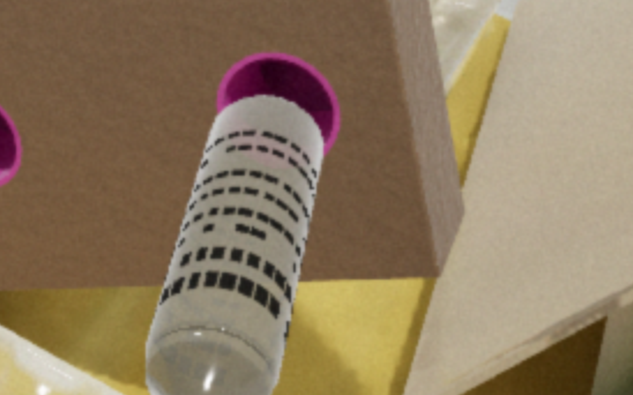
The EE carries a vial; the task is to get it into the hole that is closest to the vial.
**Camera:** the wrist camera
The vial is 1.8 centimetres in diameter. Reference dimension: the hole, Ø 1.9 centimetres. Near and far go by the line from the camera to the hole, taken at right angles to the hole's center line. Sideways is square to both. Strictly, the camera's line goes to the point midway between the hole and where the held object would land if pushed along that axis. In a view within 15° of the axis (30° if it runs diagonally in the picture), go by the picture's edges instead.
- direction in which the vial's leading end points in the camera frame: [0.21, -0.66, 0.72]
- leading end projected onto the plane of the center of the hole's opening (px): (290, 103)
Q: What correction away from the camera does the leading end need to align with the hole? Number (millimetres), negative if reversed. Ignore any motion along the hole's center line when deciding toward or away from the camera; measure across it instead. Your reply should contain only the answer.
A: 2.7
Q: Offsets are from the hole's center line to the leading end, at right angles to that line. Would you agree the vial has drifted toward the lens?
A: Yes
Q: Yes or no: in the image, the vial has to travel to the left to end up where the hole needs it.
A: Yes
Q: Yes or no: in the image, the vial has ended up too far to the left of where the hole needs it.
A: No
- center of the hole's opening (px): (277, 112)
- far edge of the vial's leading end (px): (241, 176)
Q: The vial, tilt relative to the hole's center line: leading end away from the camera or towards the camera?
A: towards
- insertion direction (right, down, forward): [0.37, -0.52, 0.77]
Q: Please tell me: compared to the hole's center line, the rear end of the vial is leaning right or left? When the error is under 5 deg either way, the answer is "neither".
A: right
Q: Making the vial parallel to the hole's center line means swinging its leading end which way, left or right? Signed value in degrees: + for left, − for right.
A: -11.7
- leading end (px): (267, 138)
